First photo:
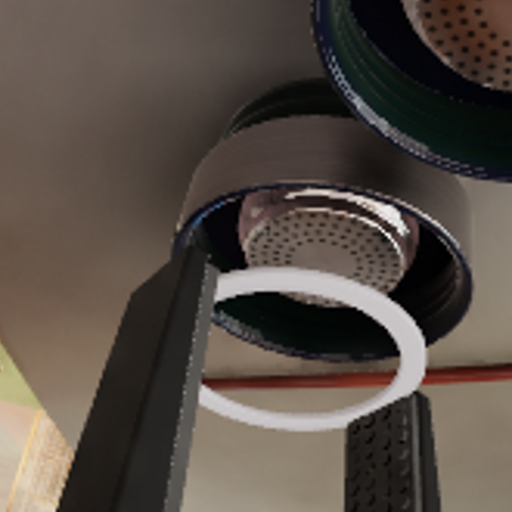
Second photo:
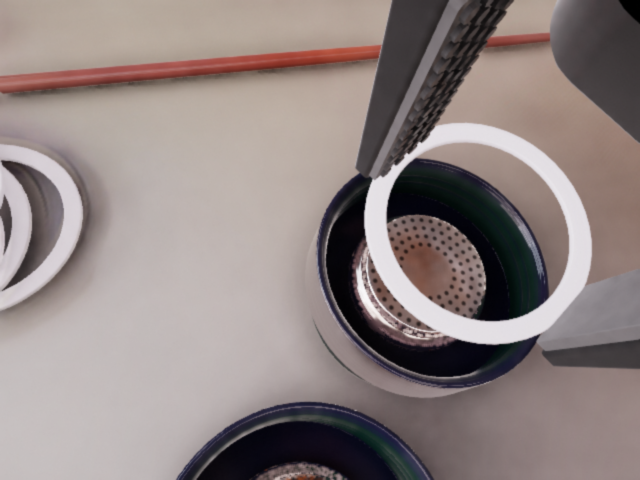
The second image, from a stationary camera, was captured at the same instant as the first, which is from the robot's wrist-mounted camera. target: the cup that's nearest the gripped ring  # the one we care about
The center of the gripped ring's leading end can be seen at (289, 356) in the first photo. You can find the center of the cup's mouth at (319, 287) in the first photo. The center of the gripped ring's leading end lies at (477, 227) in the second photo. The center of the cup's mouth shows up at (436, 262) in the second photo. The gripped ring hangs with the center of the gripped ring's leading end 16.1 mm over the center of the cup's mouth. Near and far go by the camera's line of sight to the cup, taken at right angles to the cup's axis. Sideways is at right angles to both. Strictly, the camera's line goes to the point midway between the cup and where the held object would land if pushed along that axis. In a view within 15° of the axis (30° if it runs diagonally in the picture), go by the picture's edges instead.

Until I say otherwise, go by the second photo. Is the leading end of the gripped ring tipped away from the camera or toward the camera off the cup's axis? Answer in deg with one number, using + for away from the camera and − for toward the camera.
7

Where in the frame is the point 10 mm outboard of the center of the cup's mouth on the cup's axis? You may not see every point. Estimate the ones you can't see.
(452, 248)

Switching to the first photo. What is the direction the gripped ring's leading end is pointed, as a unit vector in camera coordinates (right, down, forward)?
[0.10, -0.74, 0.66]

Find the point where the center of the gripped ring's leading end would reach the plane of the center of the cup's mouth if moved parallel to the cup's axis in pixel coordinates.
(299, 295)

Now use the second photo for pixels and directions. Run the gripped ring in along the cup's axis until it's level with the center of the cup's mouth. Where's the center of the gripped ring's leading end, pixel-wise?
(451, 251)

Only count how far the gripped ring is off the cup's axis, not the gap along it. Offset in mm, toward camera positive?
-5.9 mm

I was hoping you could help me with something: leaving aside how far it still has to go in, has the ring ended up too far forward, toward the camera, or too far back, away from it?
back

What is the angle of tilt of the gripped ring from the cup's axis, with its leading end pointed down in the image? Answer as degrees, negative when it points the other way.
-1

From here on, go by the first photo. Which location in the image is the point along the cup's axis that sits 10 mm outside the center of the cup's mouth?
(313, 325)
